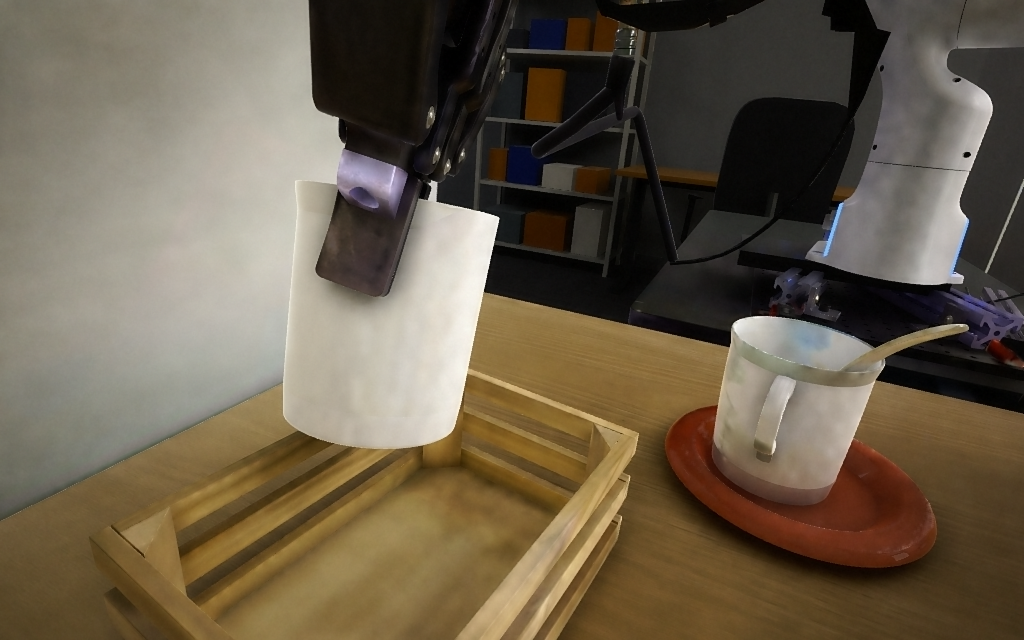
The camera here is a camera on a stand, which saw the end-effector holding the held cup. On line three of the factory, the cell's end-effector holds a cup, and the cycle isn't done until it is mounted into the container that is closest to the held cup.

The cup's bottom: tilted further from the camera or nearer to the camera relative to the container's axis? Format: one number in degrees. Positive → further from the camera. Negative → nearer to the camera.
-11.0
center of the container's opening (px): (419,474)
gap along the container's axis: 10.9 mm
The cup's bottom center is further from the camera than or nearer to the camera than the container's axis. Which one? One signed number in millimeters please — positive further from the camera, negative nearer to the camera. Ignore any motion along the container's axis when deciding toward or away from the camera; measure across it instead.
24.0
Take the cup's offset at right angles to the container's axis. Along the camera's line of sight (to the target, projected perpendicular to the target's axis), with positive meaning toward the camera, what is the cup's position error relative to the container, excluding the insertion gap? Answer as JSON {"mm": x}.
{"mm": -24.0}
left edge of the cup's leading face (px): (284,407)
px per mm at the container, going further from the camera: 1.8
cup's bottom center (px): (372,414)
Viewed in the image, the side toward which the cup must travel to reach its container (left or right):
Right
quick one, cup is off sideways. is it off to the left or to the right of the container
to the left
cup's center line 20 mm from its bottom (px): (379,365)
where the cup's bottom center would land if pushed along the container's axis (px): (373,438)
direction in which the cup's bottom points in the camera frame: [-0.17, 0.98, 0.14]
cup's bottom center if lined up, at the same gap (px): (420,448)
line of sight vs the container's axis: 52.6°
